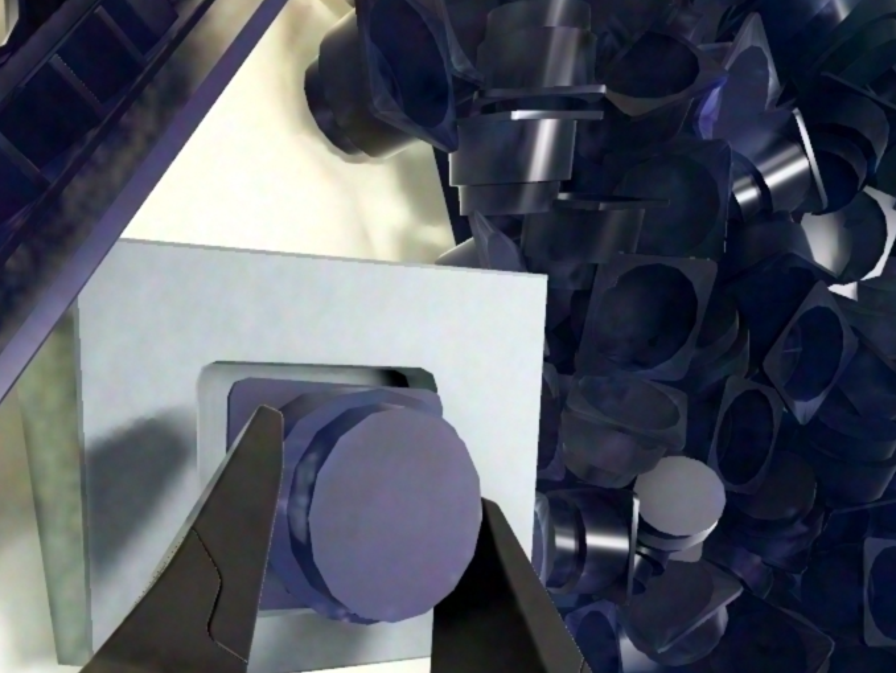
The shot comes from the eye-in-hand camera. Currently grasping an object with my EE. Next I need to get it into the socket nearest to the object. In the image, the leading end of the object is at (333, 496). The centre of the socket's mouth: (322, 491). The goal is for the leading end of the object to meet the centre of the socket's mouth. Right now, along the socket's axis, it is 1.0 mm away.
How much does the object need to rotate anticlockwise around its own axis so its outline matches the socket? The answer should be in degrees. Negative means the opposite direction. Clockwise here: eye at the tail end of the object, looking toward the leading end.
+2
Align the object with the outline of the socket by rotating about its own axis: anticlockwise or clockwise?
Anticlockwise
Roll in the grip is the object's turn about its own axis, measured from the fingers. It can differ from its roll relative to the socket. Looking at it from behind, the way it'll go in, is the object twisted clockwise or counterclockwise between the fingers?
counterclockwise
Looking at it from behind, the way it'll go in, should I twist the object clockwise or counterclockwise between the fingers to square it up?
clockwise
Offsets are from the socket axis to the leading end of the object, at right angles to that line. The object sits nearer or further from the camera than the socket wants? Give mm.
Further, 2 mm.
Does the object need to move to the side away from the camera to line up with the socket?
No
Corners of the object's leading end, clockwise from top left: (227, 376), (438, 390), (424, 599), (221, 609)
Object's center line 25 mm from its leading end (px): (388, 513)
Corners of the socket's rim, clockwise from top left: (195, 359), (438, 367), (429, 602), (200, 623)
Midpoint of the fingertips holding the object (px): (363, 469)
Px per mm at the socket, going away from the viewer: 4.8
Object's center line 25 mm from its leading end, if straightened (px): (386, 514)
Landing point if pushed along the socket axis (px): (332, 495)
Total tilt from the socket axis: 1 deg
